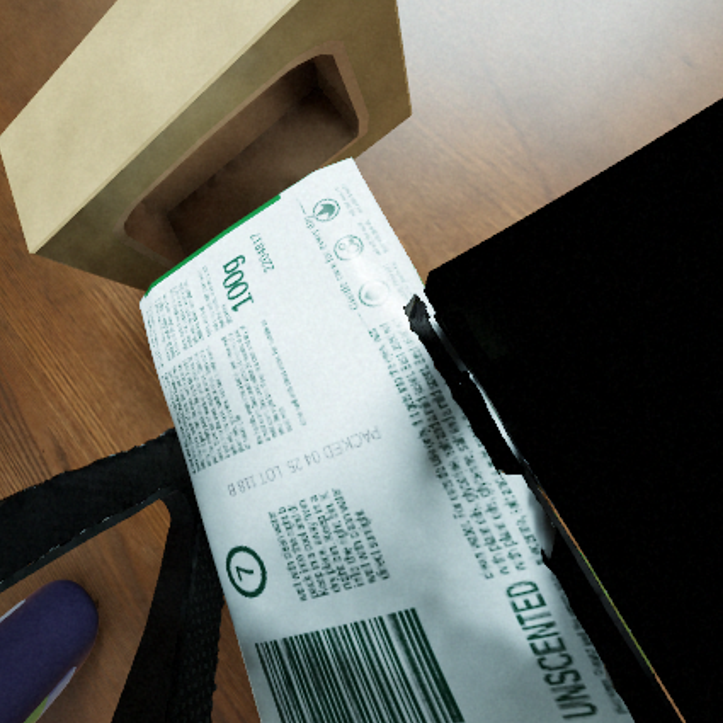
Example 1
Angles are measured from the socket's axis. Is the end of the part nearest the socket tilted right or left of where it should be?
right

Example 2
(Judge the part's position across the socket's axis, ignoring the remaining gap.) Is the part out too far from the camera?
Yes

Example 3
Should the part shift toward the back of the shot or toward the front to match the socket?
Toward the front

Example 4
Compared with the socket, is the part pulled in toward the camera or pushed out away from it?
Pushed out

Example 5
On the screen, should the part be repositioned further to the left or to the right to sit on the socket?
It should be repositioned further to the right.
